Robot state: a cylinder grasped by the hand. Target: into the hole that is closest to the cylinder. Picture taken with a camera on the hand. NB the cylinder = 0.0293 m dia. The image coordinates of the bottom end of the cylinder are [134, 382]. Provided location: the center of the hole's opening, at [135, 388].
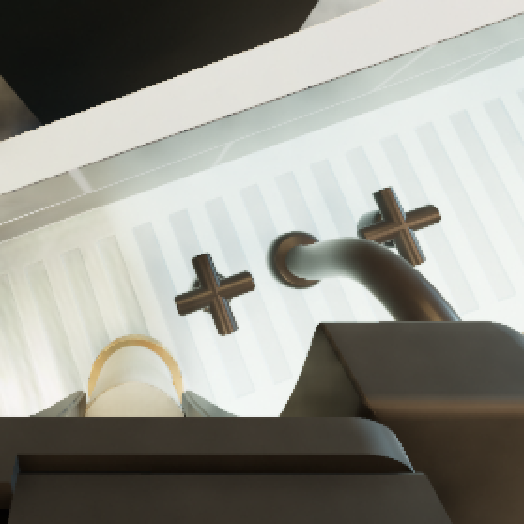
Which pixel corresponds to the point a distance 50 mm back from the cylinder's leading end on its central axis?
[134, 409]

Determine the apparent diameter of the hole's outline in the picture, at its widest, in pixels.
82 px

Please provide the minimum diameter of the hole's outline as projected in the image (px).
76 px

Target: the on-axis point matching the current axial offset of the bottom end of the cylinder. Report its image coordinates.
[135, 389]

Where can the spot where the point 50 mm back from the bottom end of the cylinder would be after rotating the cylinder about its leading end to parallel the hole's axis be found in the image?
[132, 417]

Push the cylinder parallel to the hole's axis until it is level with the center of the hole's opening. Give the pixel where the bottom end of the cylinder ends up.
[134, 381]

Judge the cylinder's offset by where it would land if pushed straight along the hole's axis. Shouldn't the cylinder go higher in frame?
No

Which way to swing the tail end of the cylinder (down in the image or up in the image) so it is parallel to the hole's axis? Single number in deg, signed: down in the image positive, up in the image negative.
+3

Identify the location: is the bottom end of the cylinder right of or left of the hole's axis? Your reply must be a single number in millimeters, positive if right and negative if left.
-0.4

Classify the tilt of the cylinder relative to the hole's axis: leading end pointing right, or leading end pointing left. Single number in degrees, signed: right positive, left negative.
-1

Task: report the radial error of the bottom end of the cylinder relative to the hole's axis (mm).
2.9 mm
